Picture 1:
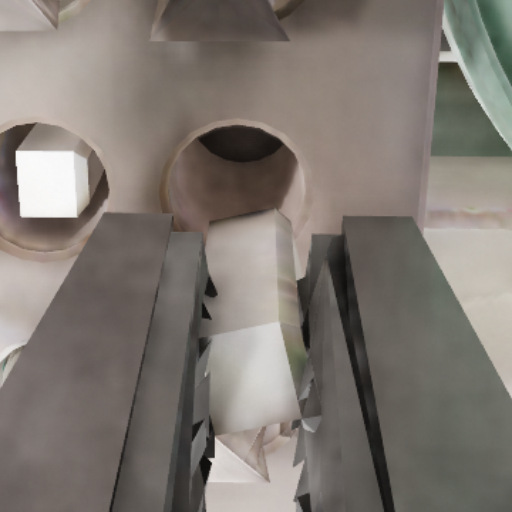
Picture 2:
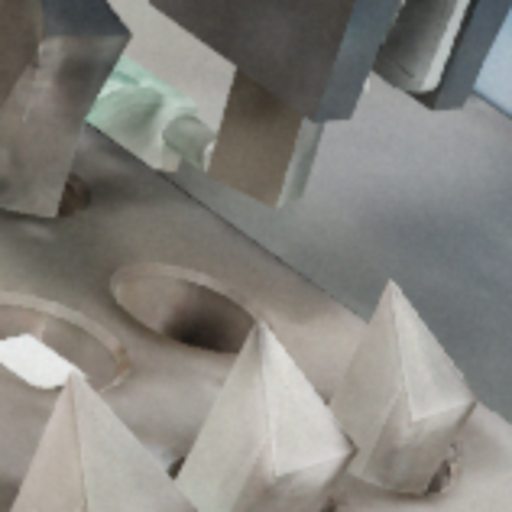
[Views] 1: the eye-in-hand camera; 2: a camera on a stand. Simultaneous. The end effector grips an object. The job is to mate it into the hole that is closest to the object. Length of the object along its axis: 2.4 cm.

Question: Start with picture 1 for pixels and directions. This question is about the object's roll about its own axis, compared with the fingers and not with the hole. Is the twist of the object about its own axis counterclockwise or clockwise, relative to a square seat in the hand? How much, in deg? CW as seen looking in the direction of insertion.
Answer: 14° counterclockwise
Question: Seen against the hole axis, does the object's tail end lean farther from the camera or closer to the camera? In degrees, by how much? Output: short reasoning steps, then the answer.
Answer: If it were straight, the object would be seen about 21° from end-on
It's seen about 18° from end-on
Its tail end leans 21 - 18 = 3° closer to the camera, so its leading end points farther from the camera
Answer: 3° closer
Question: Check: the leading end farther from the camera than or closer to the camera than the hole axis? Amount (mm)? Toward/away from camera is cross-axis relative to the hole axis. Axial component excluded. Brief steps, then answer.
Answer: Picture 1: leading end at (257, 250), hole at (236, 193)
Picture 2: leading end at (258, 184), hole at (193, 307)
Let g be the gap along the axis, d the offset away from picture 1's camera, and s the offset to the right in picture 1
s ≈ 1.8 mm
In picture 1 it looks 4.2 mm out along the axis: 0.32 g + 0.95 d - 0.03 s = 4.2
In picture 2 it looks 11.3 mm out along the axis: 0.89 g - 0.26 d + 0.37 s = 11.3
Solving: g = 12.1 mm, d = 0.4 mm
Answer: 0.4 mm farther
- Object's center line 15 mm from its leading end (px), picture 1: (255, 322)
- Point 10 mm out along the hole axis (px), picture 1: (233, 235)
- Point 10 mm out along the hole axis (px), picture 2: (231, 204)
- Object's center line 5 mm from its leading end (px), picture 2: (274, 128)
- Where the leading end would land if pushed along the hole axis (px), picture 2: (213, 307)
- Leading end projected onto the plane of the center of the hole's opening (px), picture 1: (257, 199)
